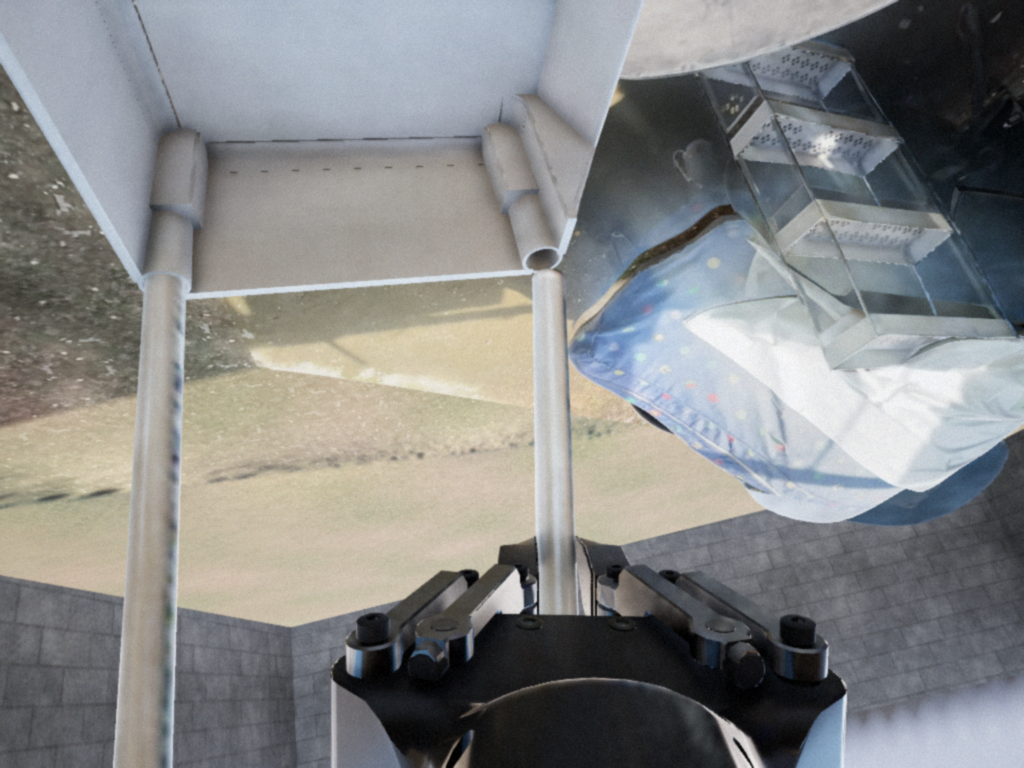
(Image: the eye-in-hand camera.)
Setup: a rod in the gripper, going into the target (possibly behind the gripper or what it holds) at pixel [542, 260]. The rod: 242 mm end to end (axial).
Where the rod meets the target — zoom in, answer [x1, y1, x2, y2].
[490, 210, 650, 370]
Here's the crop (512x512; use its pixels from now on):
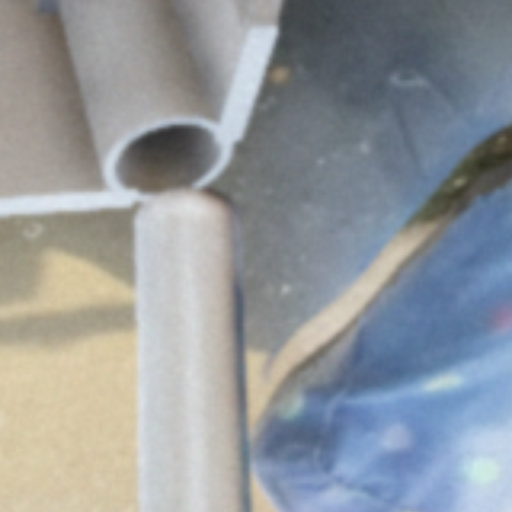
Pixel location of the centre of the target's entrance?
(168, 160)
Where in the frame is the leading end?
(187, 216)
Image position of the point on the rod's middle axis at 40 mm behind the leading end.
(194, 474)
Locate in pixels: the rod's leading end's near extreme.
(179, 186)
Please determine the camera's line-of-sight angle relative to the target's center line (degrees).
54 deg
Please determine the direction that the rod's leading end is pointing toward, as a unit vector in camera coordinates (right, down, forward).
[0.00, -0.90, 0.43]
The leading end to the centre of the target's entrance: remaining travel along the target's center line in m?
0.0086 m
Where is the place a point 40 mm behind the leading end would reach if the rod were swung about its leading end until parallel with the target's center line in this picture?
(258, 467)
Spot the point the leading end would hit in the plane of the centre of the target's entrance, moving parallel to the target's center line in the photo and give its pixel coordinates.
(173, 166)
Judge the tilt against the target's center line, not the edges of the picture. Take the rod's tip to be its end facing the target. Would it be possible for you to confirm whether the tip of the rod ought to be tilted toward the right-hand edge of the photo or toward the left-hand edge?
It ought to be tilted toward the left-hand edge.
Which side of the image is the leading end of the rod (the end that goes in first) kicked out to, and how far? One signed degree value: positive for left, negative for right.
-12°
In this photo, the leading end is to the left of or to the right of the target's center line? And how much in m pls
Right, 0.0005 m
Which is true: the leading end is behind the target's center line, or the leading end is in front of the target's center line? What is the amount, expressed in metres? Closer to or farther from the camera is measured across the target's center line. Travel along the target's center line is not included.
Behind, 0.0018 m
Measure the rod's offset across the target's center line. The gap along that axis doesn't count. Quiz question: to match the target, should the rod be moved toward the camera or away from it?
Toward it
